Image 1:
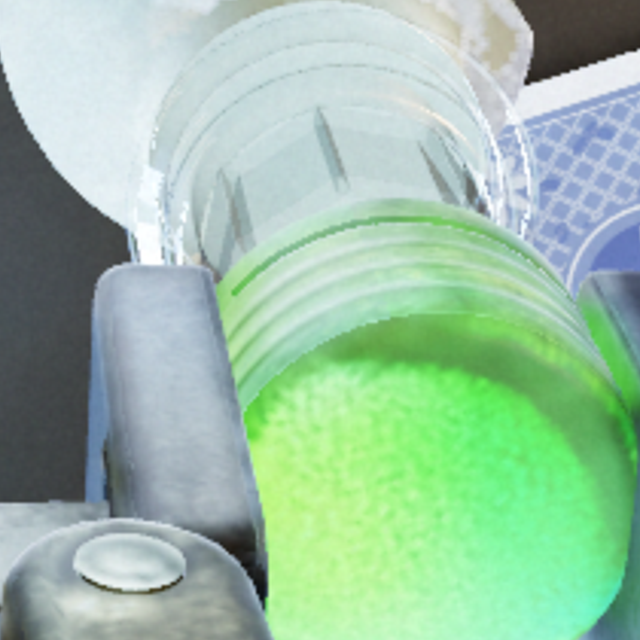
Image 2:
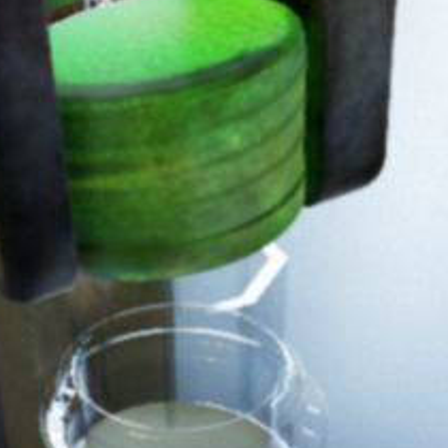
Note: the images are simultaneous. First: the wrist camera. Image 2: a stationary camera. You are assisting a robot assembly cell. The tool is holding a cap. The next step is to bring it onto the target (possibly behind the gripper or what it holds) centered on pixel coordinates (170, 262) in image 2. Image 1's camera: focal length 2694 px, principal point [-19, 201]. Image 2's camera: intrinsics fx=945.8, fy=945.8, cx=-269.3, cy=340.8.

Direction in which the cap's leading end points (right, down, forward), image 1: [-0.01, -0.36, 0.93]
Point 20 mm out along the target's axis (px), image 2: [163, 78]
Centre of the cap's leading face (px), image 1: [383, 386]
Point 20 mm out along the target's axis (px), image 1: [413, 459]
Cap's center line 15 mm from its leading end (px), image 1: [422, 497]
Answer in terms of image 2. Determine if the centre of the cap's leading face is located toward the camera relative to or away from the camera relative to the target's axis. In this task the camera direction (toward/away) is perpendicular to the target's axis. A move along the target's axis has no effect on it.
Away
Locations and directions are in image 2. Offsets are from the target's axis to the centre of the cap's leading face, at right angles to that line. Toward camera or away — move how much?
1.6 mm toward the camera.
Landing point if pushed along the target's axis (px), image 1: [372, 351]
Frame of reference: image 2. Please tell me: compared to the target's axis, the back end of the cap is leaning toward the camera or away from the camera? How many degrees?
0 deg
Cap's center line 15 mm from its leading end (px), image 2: [144, 68]
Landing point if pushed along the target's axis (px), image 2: [156, 254]
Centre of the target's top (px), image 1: [368, 322]
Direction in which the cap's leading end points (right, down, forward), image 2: [0.30, 0.78, 0.54]
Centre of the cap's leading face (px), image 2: [154, 208]
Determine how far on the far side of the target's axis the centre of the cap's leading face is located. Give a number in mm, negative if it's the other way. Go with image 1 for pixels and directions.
2.0
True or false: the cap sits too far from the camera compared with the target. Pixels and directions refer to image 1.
True
